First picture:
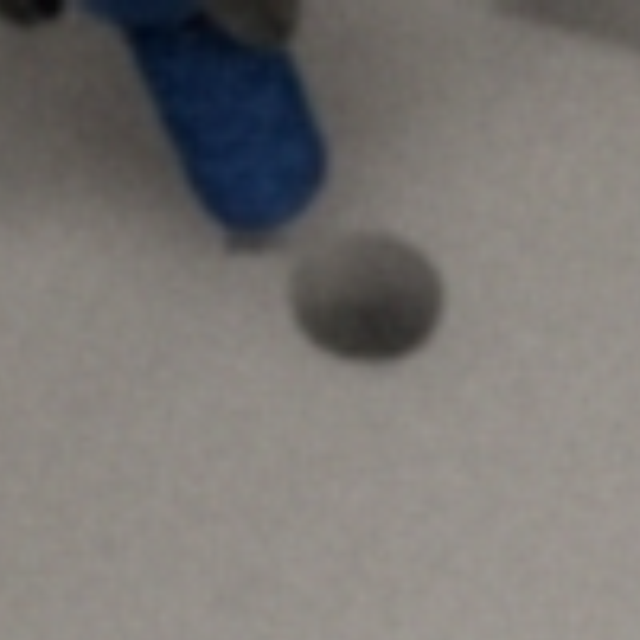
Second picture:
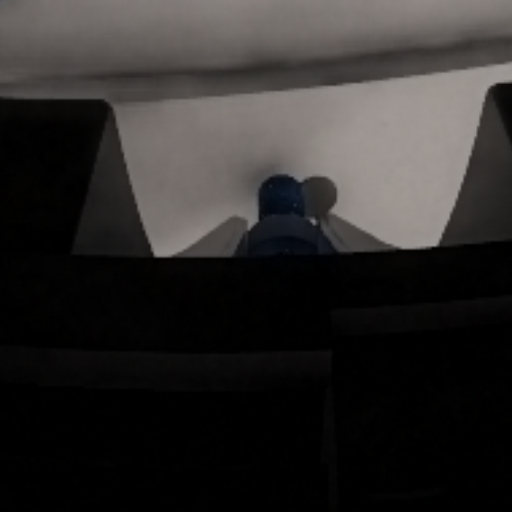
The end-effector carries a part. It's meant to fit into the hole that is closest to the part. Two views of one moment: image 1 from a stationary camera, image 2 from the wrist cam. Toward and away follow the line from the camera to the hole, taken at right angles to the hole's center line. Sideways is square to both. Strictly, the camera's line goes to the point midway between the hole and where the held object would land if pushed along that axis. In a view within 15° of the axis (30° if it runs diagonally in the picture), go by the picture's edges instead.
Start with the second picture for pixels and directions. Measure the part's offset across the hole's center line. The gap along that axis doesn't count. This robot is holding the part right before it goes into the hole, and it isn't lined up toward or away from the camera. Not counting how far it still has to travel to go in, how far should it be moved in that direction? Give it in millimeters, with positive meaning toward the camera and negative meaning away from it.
-7.2 mm
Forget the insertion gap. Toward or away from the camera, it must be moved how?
Away from the camera
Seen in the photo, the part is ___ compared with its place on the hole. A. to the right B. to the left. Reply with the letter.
B
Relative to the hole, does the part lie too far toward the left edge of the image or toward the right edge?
It lies too far toward the left edge.
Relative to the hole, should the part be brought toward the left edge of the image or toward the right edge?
It should be brought toward the right edge.
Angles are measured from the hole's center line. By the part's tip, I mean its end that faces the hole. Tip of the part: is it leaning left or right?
Right.
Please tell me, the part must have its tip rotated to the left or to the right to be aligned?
To the left.
